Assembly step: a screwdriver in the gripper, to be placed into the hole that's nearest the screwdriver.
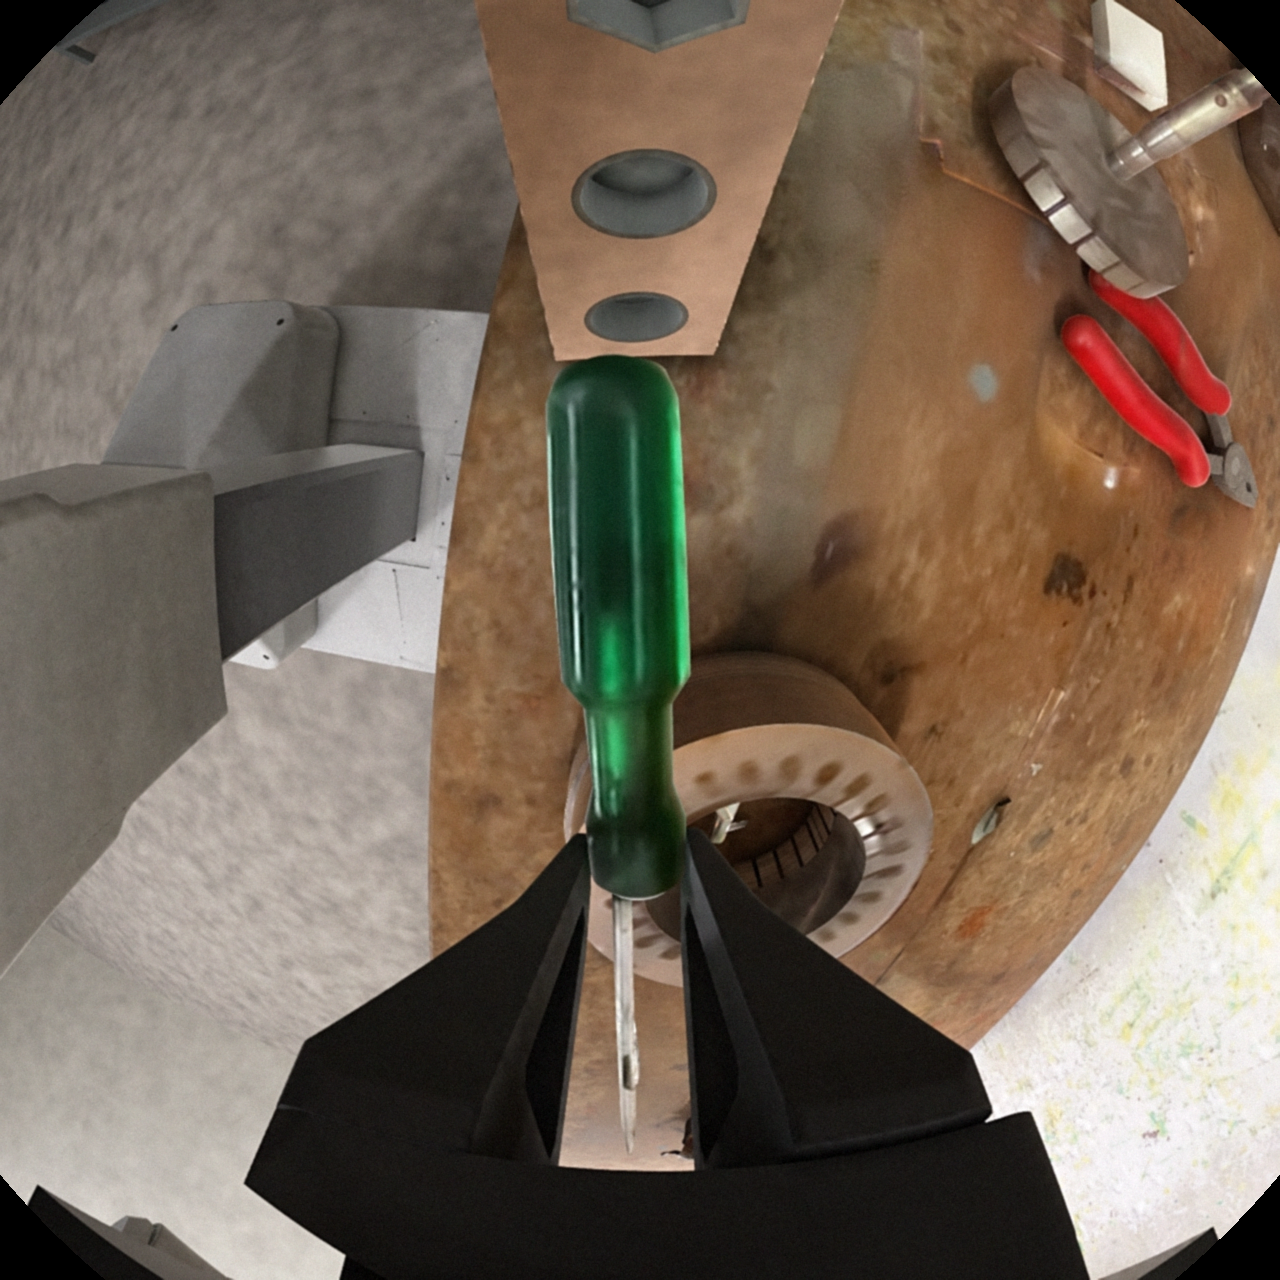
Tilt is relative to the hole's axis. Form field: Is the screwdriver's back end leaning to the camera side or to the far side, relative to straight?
The back end leans 5° to the far side.
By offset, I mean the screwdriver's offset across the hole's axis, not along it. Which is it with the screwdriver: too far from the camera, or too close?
Too far from the camera, 5.8 mm.
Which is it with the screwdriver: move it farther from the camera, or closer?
Move it closer to the camera, 5.8 mm.
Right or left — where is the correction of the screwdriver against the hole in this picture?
Right
